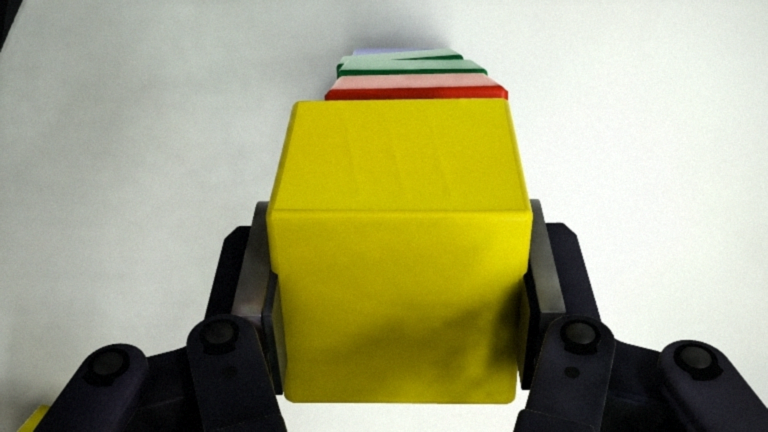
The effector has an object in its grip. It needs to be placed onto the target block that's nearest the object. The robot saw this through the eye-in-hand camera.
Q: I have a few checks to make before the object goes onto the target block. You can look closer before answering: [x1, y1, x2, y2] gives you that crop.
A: [160, 22, 570, 432]
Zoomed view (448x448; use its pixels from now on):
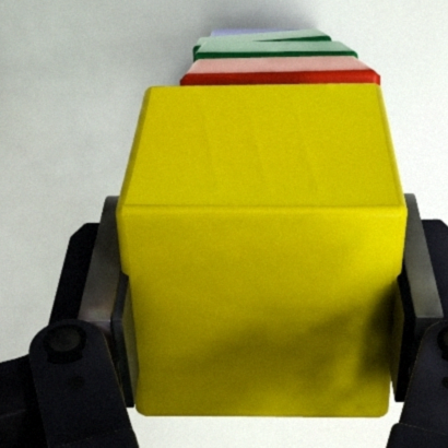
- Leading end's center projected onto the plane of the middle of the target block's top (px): [262, 161]
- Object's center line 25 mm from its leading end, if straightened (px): [264, 208]

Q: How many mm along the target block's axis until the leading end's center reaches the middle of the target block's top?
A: Unclear from nearly end-on: probably 4 to 29 mm. A side view would settle it.
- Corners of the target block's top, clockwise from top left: [178, 74], [381, 69], [379, 261], [185, 265]
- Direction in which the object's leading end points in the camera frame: [0.01, -0.55, 0.83]
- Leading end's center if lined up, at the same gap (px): [284, 192]

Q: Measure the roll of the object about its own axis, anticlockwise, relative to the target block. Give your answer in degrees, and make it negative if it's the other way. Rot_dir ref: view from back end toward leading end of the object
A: 0

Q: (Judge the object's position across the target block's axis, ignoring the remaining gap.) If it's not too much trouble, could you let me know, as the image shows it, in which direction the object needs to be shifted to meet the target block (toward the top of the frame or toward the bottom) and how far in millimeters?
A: Toward the bottom of the frame, 2 mm
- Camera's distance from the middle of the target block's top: 24.0 cm

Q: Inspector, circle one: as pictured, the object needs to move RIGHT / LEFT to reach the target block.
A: Right

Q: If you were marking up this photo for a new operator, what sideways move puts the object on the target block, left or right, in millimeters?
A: Right, 5 mm
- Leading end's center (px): [263, 182]

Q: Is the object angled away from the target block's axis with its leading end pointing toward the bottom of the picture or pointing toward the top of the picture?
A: Up

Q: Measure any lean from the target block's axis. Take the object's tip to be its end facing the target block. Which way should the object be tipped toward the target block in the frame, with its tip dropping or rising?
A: dropping
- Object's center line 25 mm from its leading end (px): [264, 247]
